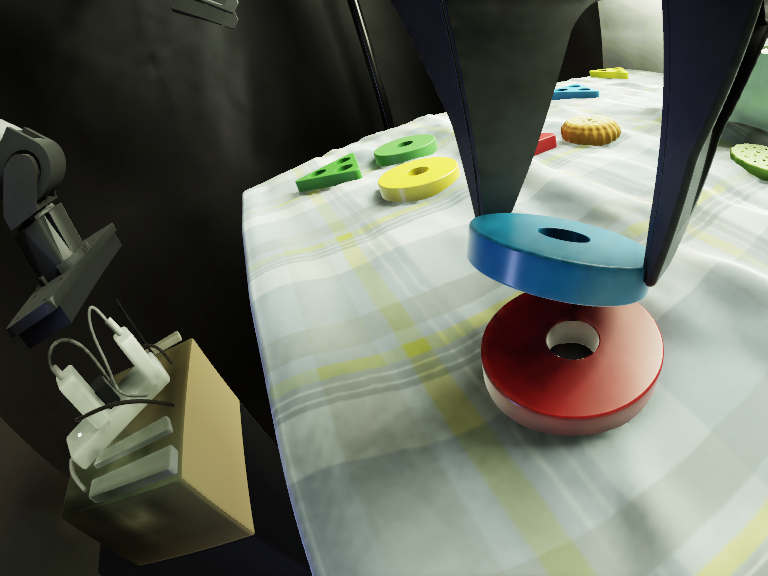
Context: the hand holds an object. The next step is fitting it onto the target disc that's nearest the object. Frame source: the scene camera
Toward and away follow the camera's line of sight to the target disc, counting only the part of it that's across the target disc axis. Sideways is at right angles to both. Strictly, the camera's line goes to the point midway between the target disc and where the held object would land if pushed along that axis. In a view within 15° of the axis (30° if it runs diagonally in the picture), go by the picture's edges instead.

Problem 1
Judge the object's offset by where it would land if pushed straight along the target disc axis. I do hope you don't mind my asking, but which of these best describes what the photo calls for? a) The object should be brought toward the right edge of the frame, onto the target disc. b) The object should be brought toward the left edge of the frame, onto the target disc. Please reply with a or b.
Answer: a

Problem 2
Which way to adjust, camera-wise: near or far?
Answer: Near.

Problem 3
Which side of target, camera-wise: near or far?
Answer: Far.

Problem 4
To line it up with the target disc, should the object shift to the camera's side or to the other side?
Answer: the camera's side

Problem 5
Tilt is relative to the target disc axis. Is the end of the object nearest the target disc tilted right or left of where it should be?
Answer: left

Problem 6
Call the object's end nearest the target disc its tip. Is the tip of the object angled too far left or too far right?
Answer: Too far left

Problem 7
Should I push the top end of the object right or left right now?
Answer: Left

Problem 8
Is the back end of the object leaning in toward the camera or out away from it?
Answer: away

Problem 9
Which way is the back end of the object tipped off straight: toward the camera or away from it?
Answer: The back end is tipped away from the camera.
